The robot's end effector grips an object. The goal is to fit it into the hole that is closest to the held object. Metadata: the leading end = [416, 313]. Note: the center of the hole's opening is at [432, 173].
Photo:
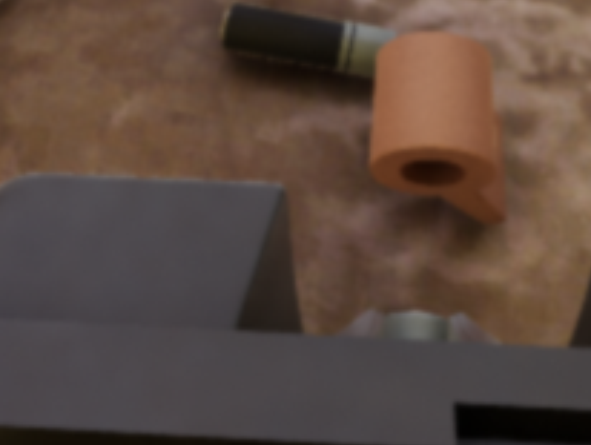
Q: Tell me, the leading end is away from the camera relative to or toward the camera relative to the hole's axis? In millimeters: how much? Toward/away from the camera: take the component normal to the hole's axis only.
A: Toward, 4.8 mm

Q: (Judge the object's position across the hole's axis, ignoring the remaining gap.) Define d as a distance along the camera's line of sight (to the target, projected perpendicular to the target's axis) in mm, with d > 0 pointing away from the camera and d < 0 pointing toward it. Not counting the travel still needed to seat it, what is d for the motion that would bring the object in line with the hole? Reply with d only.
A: 4.8

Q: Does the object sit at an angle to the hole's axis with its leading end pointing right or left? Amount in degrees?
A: Right, 1°

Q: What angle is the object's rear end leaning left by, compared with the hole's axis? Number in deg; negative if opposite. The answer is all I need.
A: 1

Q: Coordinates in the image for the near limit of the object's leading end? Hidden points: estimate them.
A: [416, 305]

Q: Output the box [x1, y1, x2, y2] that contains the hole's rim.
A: [399, 159, 466, 185]

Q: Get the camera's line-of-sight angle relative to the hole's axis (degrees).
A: 69°

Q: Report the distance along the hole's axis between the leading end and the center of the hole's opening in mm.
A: 28.9 mm

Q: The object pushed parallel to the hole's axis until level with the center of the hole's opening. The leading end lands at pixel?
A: [419, 164]

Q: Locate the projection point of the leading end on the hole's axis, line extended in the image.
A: [430, 320]
